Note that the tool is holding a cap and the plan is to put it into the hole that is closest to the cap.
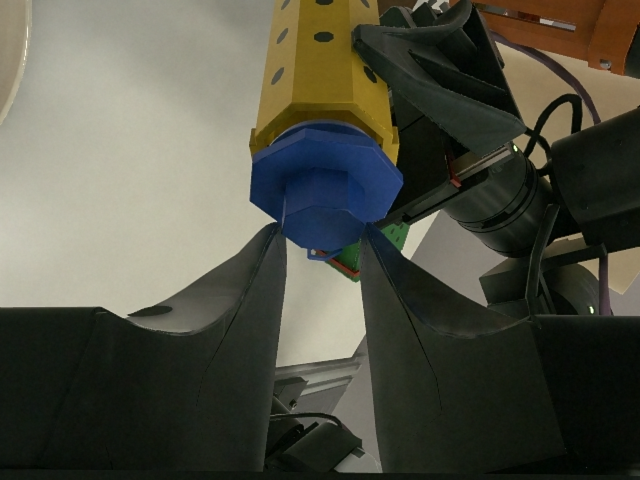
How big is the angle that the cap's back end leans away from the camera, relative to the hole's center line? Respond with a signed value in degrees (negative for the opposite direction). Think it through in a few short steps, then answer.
If it were straight, the cap would be seen about 44° from end-on
It's seen about 48° from end-on
Its back end leans 48 - 44 = 4° away from the camera, so its leading end points towards the camera
Final answer: 4
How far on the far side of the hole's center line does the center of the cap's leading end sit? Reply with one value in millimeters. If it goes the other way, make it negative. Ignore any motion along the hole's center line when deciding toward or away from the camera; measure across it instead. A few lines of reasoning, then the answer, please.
Leading end at (324, 157), hole at (323, 157)
Gap along the axis ≈ 5.0 mm
Pushed straight in, it lands at (324, 146)
Its miss has a component of 10.9 px towards the camera
Scale that way ≈ 2.16 px/mm
Offset = 10.9 / 2.16 = 5.0 mm
Final answer: -5.0
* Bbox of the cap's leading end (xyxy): [270, 116, 378, 190]
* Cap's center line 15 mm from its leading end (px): (323, 193)
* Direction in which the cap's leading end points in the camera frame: [0.02, -0.86, 0.52]
